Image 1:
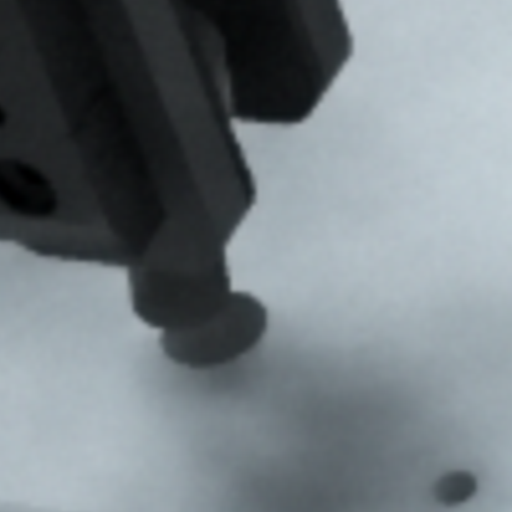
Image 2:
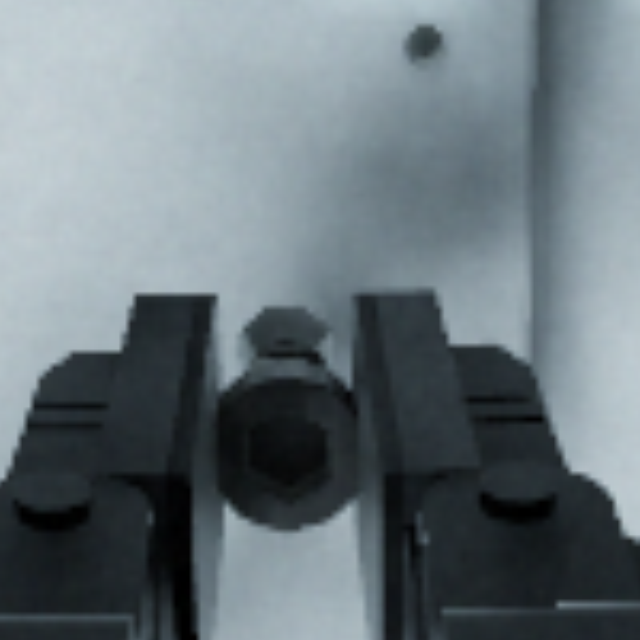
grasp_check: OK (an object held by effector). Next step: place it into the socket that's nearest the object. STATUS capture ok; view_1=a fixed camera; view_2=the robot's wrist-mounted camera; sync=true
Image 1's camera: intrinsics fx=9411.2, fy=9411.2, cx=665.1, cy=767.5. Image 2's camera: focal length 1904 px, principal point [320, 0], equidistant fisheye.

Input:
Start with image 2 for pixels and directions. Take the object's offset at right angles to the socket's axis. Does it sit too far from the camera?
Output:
Yes.

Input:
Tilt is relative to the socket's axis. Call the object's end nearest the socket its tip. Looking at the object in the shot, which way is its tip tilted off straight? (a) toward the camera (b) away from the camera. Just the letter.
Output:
b

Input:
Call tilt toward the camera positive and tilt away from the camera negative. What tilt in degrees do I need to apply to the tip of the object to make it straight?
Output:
+10°

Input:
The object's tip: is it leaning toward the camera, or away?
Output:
away
